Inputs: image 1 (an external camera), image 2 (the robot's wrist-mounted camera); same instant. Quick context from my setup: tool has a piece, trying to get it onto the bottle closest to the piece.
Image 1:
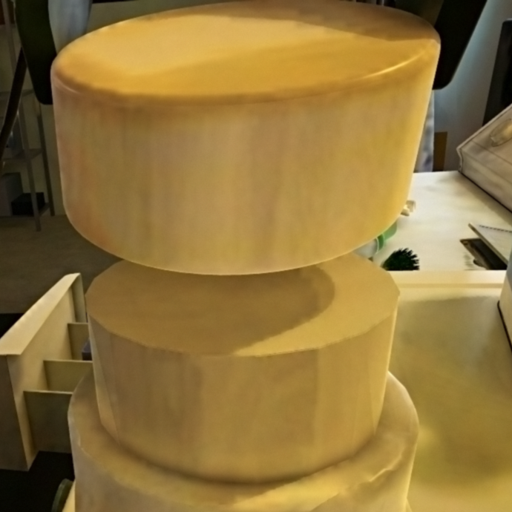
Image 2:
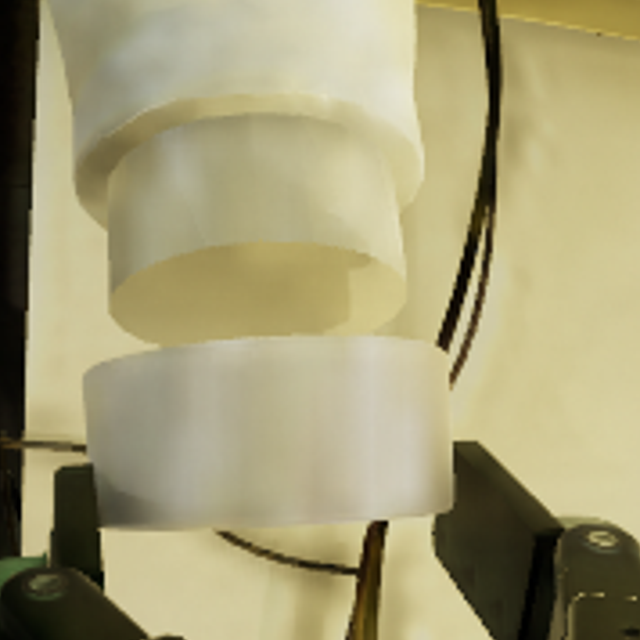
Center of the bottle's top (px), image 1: [233, 283]
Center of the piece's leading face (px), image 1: [224, 191]
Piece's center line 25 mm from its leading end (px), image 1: [231, 48]
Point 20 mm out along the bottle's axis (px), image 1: [234, 174]
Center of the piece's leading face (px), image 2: [264, 362]
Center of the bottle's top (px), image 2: [259, 306]
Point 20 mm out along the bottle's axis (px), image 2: [265, 411]
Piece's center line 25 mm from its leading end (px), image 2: [273, 511]
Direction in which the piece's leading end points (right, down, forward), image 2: [-0.05, -1.00, 0.04]
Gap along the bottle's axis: 14.5 mm
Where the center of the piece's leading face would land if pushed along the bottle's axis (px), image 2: [259, 282]
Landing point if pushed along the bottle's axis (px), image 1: [224, 263]

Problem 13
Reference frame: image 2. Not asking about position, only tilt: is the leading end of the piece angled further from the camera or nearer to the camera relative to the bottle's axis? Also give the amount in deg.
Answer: Nearer, 12°

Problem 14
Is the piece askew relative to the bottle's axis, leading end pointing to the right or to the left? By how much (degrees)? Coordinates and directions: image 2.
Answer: 0°

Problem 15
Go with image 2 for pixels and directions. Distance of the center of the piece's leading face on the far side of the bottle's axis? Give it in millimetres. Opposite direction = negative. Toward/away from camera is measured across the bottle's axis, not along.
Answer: -11.2

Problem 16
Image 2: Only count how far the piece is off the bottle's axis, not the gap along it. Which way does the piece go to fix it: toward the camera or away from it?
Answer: Away from the camera, 11.2 mm.

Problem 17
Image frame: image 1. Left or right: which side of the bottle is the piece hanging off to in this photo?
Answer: left

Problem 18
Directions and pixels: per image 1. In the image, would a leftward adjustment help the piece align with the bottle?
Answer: No
